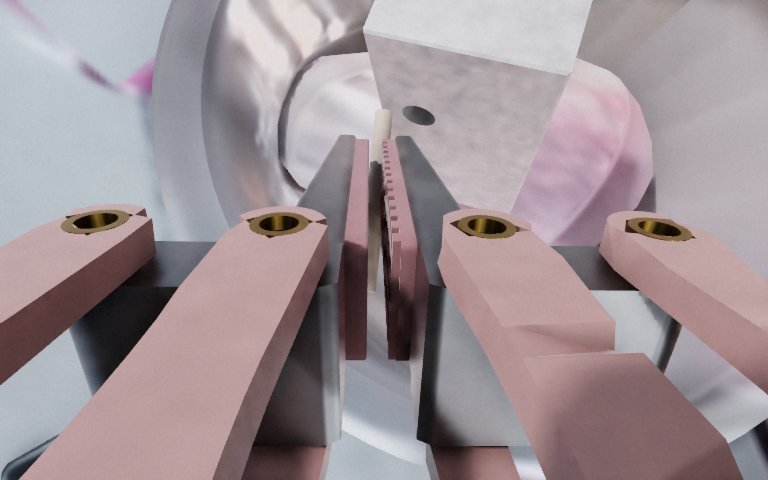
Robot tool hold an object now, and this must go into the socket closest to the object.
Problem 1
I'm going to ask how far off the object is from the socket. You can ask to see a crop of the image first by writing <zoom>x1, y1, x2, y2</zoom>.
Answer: <zoom>280, 30, 500, 250</zoom>
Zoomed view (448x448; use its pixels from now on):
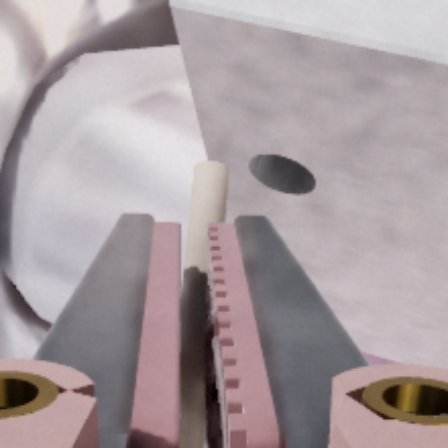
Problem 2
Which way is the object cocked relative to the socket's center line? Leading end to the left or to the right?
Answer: Left
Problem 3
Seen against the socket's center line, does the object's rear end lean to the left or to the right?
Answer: Right
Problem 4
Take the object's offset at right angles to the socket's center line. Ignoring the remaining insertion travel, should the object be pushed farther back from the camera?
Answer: Yes.
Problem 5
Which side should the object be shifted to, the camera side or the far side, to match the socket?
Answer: The far side, 8 mm.
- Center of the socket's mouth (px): [282, 174]
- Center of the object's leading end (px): [211, 169]
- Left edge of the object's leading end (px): [193, 167]
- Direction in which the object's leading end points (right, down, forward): [0.09, -0.98, 0.20]
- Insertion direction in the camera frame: [0.33, -0.92, 0.21]
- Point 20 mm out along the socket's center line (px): [236, 299]
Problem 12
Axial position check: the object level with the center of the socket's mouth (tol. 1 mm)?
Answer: No
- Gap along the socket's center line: 0.008 m
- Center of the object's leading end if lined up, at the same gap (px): [265, 220]
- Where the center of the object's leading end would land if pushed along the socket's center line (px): [230, 121]
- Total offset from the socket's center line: 0.013 m
